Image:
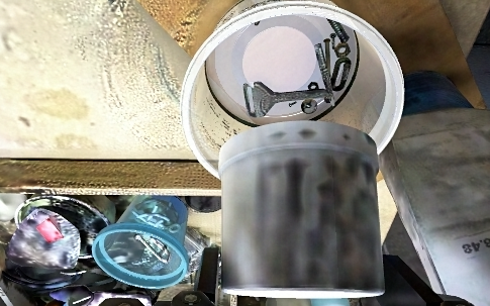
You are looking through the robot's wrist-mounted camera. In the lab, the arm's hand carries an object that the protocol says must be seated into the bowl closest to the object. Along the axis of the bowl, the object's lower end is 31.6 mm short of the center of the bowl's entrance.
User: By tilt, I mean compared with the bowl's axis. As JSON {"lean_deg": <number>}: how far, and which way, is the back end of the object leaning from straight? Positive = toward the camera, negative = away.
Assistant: {"lean_deg": -26}

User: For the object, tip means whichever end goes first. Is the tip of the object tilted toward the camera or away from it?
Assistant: toward

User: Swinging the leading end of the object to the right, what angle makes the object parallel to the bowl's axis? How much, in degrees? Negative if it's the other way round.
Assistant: -7

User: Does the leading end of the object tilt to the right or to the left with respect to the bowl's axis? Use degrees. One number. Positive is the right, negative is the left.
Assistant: 7
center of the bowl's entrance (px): x=288, y=118
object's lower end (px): x=295, y=157
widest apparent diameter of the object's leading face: 158 px
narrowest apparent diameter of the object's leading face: 62 px
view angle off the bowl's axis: 35°
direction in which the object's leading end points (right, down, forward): [0.02, -0.92, 0.38]
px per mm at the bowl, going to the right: 1.9
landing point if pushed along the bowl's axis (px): x=288, y=118
